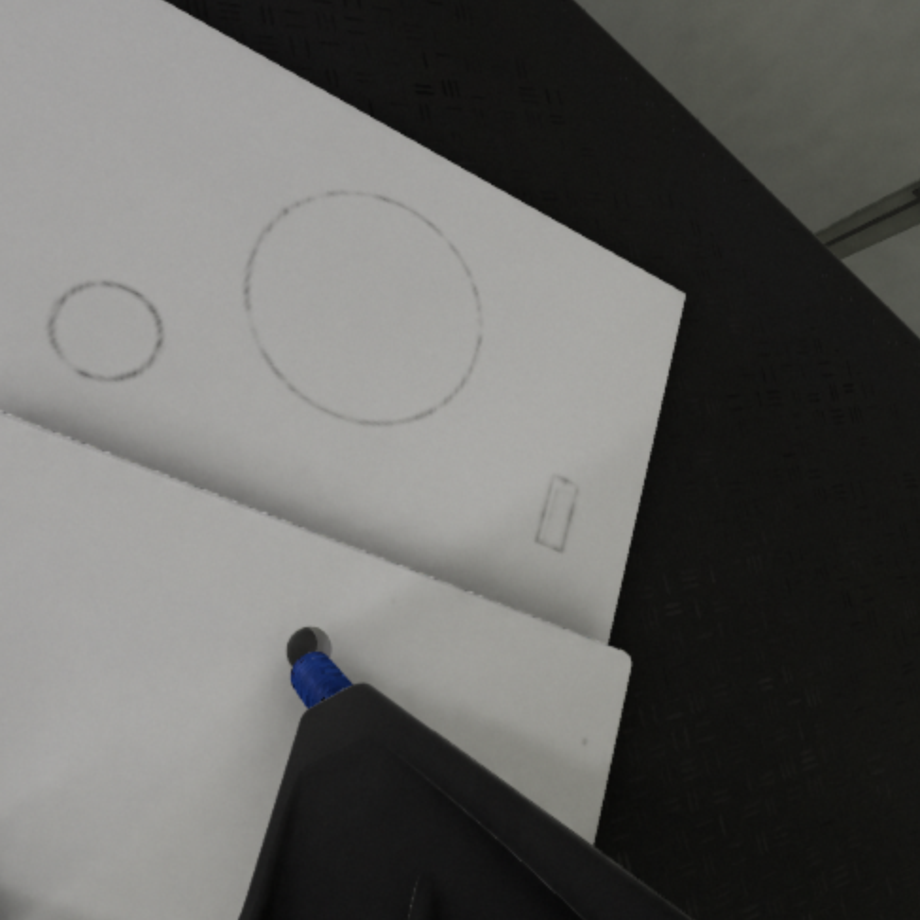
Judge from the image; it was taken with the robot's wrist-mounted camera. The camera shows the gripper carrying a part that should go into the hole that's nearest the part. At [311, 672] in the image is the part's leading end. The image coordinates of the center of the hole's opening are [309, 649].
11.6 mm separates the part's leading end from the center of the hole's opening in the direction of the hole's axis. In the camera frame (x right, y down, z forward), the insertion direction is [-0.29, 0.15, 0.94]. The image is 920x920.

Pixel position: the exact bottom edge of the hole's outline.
[309, 673]
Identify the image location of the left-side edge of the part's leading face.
[289, 674]
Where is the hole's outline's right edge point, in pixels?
[331, 649]
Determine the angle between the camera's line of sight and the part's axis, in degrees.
30°
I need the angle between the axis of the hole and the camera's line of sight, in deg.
12°
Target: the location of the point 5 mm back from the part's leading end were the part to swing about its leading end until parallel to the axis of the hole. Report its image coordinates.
[317, 675]
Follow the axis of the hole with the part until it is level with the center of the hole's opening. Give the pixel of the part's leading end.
[299, 665]
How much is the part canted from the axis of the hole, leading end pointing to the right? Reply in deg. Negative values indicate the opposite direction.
-7
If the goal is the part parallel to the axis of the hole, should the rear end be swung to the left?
yes
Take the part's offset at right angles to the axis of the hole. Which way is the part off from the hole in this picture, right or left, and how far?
Left, 1.9 mm
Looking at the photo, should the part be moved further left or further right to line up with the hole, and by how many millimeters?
Further right, 1.9 mm
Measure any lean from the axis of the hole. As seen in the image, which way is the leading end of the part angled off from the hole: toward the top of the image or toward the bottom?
top
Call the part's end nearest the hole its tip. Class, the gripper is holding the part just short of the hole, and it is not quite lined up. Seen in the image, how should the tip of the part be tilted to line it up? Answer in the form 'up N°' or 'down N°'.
down 17°
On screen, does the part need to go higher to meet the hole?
Yes
